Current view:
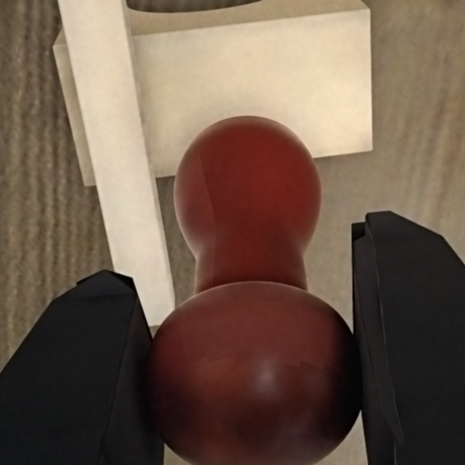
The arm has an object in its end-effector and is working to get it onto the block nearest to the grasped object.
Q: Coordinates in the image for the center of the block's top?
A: [260, 96]
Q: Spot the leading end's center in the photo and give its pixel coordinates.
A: [246, 170]
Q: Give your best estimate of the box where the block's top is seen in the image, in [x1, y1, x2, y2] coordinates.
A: [134, 8, 373, 178]
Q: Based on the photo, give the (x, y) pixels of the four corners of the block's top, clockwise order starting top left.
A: [134, 35], [371, 8], [373, 151], [159, 178]
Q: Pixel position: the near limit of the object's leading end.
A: [230, 114]
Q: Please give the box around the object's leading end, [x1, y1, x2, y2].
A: [181, 112, 312, 222]
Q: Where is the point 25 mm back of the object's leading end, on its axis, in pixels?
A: [250, 264]
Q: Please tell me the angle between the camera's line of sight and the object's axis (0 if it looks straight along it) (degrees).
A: 34
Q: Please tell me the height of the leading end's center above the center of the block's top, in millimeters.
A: 23.0
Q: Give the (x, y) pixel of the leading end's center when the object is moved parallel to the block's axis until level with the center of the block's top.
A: [237, 123]
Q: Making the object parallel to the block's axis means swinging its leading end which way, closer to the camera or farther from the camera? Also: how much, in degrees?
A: 8° farther
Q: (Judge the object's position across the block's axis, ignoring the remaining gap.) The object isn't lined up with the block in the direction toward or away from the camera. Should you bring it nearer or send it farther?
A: Nearer
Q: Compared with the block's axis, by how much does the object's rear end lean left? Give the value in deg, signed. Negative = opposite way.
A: +6
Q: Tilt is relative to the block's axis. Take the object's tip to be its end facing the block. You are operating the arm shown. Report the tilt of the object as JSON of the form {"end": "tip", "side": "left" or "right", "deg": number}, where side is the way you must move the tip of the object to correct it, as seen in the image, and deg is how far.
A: {"end": "tip", "side": "left", "deg": 6}
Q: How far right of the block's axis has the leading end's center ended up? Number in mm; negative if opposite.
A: -5.9
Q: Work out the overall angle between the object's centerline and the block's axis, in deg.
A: 10
